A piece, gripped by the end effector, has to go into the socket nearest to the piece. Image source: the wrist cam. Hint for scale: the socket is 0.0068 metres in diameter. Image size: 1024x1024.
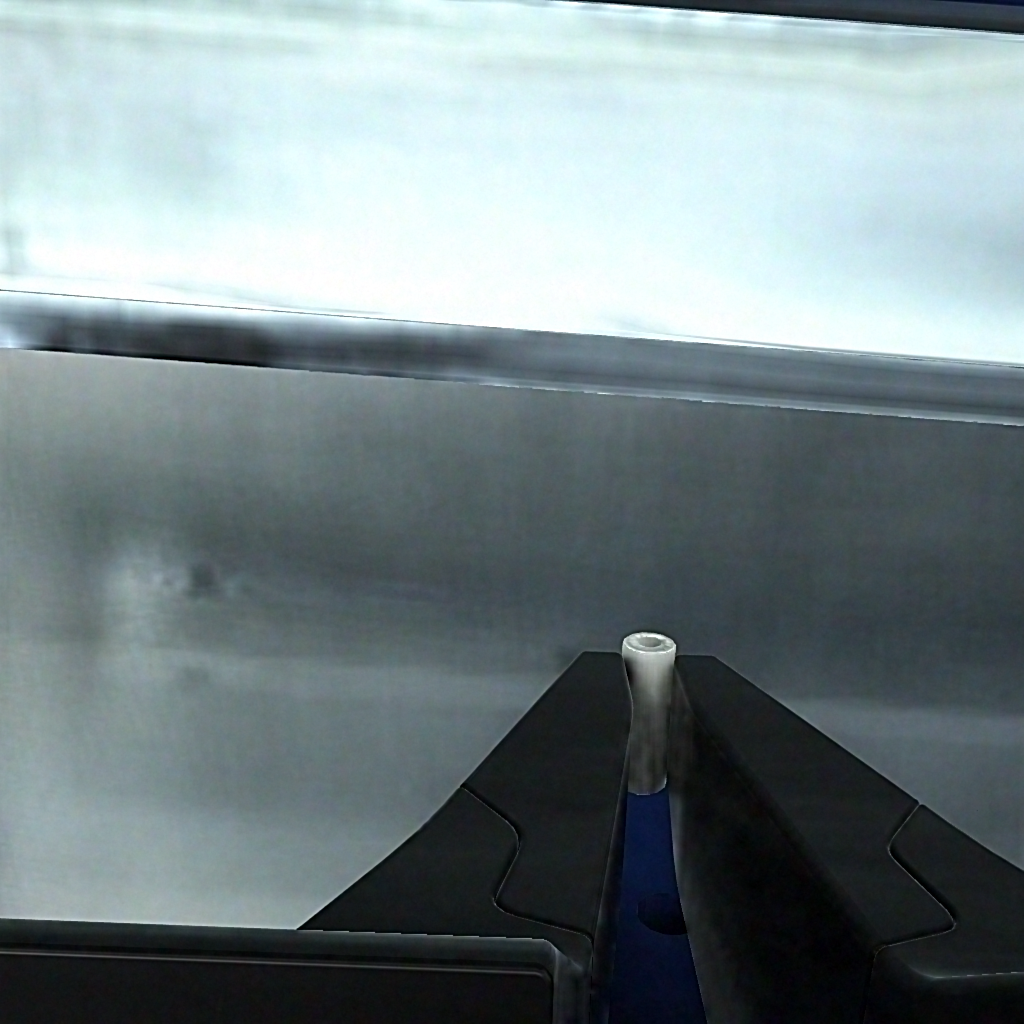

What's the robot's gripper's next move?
Shift the piece 4 mm to the right and 3 mm further from the camera. Then guide it straight in.
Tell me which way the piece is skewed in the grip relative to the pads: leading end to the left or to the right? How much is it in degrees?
0 degrees
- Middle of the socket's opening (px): (668, 913)
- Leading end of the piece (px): (640, 782)
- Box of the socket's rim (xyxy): [636, 893, 701, 934]
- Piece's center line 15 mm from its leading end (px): (649, 642)
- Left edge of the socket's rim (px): (635, 909)
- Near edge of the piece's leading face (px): (639, 795)
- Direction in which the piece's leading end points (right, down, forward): [-0.02, 0.95, 0.31]
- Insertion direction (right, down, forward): [-0.02, 0.95, 0.30]
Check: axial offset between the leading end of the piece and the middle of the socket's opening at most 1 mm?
No
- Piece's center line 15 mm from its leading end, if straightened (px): (648, 641)
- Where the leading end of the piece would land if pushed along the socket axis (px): (632, 924)
